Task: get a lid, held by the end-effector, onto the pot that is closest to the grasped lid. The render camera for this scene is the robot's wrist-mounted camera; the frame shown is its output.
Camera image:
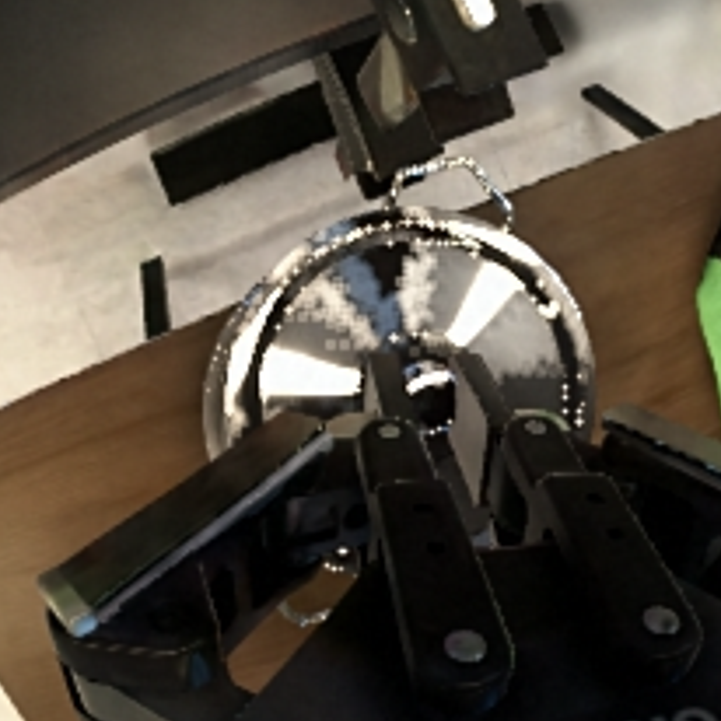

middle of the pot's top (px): (384, 415)
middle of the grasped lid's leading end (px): (418, 396)
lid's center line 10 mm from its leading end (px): (425, 397)
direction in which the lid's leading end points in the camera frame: [0.01, 0.03, 1.00]

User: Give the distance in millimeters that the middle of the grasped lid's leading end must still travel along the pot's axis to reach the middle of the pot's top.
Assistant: Unclear from this far: roughly 5 to 25 mm. A closer look would settle it.
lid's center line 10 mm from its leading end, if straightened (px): (425, 405)
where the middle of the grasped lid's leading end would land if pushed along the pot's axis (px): (412, 387)

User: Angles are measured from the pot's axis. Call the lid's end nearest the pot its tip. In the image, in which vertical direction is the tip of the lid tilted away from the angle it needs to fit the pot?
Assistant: Down

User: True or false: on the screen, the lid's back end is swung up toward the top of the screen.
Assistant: True

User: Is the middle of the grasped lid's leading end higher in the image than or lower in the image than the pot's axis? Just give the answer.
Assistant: higher
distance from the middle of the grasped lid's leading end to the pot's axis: 10.7 mm
